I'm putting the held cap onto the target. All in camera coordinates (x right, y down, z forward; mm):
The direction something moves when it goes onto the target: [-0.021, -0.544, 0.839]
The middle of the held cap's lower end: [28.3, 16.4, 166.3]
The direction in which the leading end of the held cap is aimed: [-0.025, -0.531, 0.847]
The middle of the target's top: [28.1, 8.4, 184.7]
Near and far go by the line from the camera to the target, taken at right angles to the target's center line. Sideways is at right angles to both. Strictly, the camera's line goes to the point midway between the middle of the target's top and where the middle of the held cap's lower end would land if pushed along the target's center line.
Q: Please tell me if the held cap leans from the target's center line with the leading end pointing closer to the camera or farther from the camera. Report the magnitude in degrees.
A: Farther, 1 degree
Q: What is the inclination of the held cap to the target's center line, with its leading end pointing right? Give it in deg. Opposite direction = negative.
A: -1
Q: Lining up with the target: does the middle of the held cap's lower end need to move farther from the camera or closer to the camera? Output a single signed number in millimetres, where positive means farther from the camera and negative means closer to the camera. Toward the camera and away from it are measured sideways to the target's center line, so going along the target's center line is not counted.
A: 3
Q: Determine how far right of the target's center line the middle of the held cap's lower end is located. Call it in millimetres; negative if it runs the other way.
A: 1
